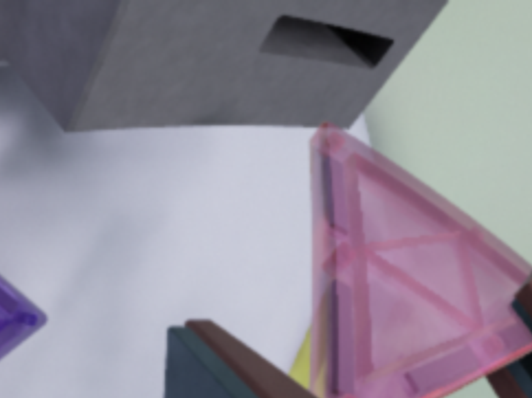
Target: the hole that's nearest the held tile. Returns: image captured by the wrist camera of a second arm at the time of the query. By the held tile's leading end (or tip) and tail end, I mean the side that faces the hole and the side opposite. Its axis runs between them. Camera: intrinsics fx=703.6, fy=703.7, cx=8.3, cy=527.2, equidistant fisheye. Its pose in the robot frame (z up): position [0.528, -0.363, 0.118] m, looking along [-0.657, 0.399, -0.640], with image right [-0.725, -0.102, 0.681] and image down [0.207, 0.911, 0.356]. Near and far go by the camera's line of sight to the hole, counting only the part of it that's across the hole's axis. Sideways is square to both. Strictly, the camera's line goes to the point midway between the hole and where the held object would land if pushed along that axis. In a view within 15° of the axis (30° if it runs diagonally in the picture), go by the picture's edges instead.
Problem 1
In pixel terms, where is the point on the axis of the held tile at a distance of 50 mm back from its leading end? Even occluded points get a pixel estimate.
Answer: (489, 353)
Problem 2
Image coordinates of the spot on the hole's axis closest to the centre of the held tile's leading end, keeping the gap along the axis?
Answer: (387, 99)
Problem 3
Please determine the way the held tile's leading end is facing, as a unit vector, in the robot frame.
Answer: [0.00, -0.65, -0.76]
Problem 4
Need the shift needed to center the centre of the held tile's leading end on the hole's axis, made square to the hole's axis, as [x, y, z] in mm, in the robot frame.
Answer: [-10.5, -10.5, 9.4]
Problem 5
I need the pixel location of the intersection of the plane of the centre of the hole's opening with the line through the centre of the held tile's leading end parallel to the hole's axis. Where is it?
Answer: (263, 73)
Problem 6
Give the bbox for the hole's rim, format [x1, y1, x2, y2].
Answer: [256, 14, 395, 69]
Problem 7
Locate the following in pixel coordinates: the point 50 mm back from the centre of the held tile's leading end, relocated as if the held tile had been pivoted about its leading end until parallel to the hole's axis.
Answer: (486, 355)
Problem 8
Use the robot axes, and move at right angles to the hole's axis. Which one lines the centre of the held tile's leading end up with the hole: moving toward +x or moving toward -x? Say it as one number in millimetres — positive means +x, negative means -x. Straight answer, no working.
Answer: -11
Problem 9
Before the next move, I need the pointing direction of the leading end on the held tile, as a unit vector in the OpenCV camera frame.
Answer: [-0.45, -0.87, 0.22]
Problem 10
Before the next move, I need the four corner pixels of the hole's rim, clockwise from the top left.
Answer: (280, 14), (395, 40), (373, 69), (256, 52)
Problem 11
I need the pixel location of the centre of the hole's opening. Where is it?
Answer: (332, 44)
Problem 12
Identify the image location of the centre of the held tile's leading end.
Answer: (317, 130)
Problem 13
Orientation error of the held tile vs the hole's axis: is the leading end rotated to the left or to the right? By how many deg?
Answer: Left, 1 deg
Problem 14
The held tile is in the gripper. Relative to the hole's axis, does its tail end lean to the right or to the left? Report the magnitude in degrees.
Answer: Right, 1 deg
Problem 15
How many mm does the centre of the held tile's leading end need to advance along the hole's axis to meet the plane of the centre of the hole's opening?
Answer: 17 mm
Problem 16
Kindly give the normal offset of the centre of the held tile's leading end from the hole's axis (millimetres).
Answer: 18 mm
